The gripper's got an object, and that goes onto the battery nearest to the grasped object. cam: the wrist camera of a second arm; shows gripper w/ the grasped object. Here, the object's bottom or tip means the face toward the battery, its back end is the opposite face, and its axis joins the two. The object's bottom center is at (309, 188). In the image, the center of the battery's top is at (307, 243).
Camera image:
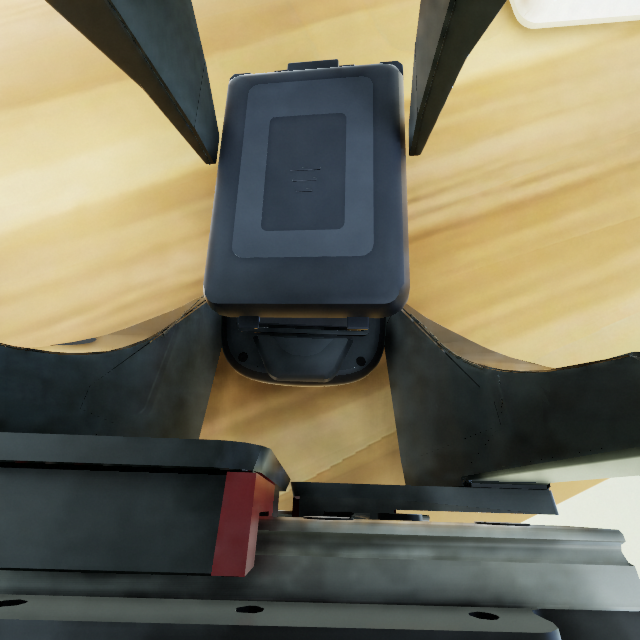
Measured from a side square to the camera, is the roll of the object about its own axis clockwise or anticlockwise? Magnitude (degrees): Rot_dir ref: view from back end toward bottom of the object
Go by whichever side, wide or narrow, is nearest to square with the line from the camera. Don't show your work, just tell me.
clockwise, 14 deg
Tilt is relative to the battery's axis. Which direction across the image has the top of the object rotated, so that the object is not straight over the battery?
Left
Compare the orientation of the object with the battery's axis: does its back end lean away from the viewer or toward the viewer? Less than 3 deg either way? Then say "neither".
neither
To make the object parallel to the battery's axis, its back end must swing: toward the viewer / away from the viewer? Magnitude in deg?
toward, 1 deg
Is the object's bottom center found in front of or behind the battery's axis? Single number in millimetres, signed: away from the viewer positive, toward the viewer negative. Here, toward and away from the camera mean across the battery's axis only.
-0.2
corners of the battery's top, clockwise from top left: (256, 166), (365, 173), (364, 329), (242, 324)
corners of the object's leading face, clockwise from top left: (231, 81), (403, 67), (411, 330), (201, 328)
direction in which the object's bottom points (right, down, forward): [0.11, 0.24, 0.97]
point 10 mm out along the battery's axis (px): (307, 232)
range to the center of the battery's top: 14.5 cm
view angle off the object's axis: 37 deg
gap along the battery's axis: 39.4 mm
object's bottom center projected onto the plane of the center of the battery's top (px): (308, 244)
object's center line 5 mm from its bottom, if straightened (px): (309, 178)
